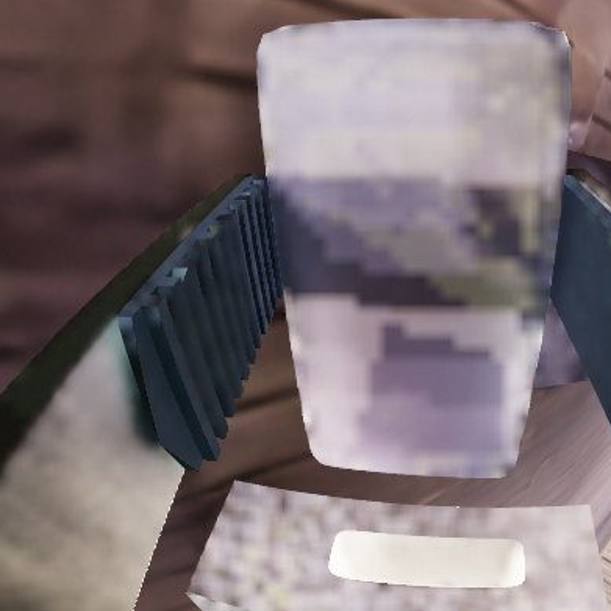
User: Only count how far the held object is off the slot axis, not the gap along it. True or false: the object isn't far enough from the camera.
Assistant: False
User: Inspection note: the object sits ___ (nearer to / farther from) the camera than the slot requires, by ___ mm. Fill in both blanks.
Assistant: Farther from, 13 mm
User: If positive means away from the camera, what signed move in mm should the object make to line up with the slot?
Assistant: -13 mm
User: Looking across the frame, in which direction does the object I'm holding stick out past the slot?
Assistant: To the left.
